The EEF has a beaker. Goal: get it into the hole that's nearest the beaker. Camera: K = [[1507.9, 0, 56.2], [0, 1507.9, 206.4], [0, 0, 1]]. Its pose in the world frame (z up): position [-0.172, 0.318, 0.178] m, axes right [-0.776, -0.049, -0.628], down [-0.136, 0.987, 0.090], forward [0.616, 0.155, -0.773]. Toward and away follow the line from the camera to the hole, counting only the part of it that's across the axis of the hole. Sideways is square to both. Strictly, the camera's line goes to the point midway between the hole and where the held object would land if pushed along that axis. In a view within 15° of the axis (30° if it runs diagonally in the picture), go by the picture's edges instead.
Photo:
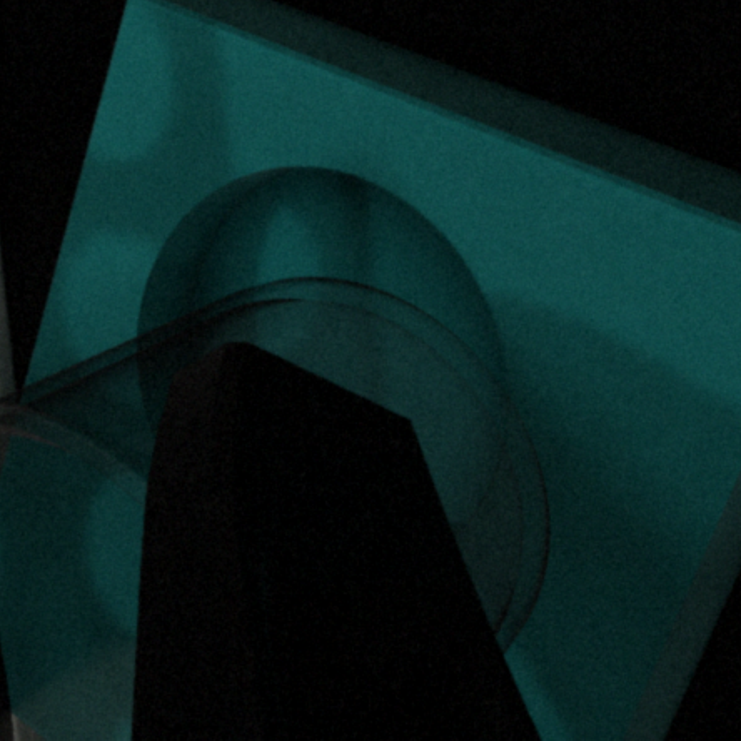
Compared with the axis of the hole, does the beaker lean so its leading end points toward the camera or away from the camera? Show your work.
Leading end at (349, 479)
50 mm back along its center line: (62, 678)
If it were straight, that would be at (61, 616)
The difference has a component of 24.1 px away from the camera
At about 8.67 px/mm, that's 24.1 / 8.67 = 2.8 mm
Its rear end leans asin(2.8 / 50) = 3° that way, so its leading end points toward the camera
Answer: toward
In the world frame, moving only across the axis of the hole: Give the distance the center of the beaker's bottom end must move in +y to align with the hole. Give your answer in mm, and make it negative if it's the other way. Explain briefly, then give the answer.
Move down in the image ≈ -12.2 mm, along [-0.54, 0.84, 0.00]
Move away from the camera ≈ 3.1 mm, along [0.84, 0.54, 0.00]
y: -12.2 × 0.84 + 3.1 × 0.54 = -8.6 mm
Answer: -8.6
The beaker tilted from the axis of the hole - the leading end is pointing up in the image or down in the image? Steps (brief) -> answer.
Leading end at (349, 479)
50 mm back along its center line: (62, 678)
If it were straight, that would be at (61, 616)
The difference has a component of 59.2 px down in the image
At about 12.38 px/mm, that's 59.2 / 12.38 = 4.8 mm
Its rear end leans asin(4.8 / 50) = 6° that way, so its leading end points up in the image
Answer: up
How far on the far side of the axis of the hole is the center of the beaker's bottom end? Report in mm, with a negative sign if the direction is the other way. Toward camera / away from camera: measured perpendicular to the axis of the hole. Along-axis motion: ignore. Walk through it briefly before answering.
Leading end at (349, 479), hole at (306, 375)
Gap along the axis ≈ 5.5 mm
Pushed straight in, it lands at (372, 467)
Its miss has a component of 23.5 px toward the camera
Scale that way ≈ 7.61 px/mm
Offset = 23.5 / 7.61 = 3.1 mm
Answer: -3.1
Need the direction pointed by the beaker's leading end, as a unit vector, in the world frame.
[0.00, -0.11, -0.99]
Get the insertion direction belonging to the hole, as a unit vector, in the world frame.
[0.00, 0.00, -1.00]
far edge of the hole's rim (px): (154, 442)
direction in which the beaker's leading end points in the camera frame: [0.63, -0.20, 0.75]
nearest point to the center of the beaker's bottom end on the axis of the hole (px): (281, 384)
